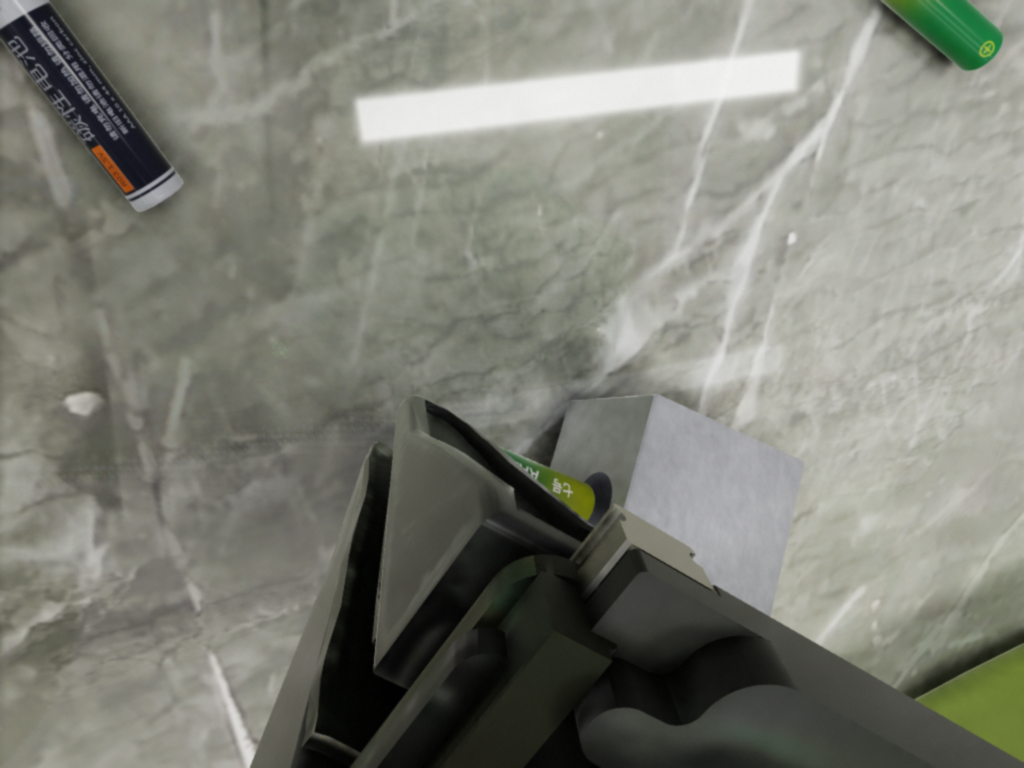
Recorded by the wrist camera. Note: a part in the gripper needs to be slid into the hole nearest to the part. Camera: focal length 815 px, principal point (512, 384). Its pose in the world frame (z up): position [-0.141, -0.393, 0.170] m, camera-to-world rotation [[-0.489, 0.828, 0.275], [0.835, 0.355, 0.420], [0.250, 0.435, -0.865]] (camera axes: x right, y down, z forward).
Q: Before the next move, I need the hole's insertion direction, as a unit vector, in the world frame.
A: [0.00, 1.00, 0.00]
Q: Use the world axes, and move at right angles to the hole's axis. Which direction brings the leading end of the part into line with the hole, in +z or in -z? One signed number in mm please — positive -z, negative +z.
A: +0.7
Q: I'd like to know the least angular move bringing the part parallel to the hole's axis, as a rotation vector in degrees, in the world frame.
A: [7, 0, 5]
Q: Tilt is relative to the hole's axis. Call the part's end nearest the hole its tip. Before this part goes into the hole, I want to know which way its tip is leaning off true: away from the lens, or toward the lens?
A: Away from the lens
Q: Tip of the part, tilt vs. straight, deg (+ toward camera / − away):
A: -8°
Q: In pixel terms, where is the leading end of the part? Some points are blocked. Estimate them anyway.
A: (579, 506)
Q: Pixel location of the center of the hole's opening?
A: (592, 501)
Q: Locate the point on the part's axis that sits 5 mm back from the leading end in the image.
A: (562, 499)
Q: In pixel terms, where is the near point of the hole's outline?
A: (609, 507)
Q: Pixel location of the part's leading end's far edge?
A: (565, 500)
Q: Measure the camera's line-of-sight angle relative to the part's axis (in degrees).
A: 50
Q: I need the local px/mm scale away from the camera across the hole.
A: 2.5
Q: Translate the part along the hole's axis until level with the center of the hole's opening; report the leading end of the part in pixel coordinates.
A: (589, 509)
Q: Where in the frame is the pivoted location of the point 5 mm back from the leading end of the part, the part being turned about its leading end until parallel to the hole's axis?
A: (560, 499)
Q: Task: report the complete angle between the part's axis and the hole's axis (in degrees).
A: 8
